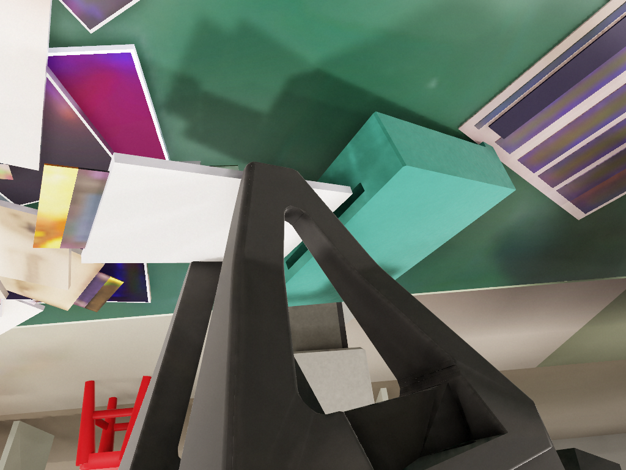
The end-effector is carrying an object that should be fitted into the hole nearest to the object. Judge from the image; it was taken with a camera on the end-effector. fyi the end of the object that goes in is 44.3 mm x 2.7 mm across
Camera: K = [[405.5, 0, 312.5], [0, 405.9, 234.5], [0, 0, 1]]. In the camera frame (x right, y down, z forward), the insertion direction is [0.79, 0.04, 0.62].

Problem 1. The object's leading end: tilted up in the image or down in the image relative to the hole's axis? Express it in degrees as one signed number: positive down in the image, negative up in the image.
0.0

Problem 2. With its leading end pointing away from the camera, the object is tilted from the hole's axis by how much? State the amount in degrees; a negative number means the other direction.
-0.6

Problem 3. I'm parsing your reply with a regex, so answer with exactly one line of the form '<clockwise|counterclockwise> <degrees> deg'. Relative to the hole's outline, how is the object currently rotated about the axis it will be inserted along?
clockwise 4.3 deg

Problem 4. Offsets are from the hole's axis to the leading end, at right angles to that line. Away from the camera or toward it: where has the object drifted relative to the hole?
Away from it

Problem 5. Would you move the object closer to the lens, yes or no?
Yes

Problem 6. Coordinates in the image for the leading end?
(311, 228)

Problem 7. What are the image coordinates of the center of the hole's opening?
(320, 230)

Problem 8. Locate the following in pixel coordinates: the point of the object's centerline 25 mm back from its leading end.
(242, 224)

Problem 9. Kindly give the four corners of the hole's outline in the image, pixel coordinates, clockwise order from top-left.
(360, 181), (364, 190), (288, 269), (285, 261)

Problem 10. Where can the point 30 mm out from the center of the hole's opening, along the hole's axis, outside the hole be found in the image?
(237, 225)

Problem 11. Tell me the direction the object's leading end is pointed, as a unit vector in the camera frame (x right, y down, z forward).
[0.79, 0.04, 0.61]

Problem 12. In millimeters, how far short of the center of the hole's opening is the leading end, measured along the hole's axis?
1.5 mm

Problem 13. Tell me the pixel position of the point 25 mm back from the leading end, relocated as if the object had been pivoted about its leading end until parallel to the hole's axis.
(243, 224)
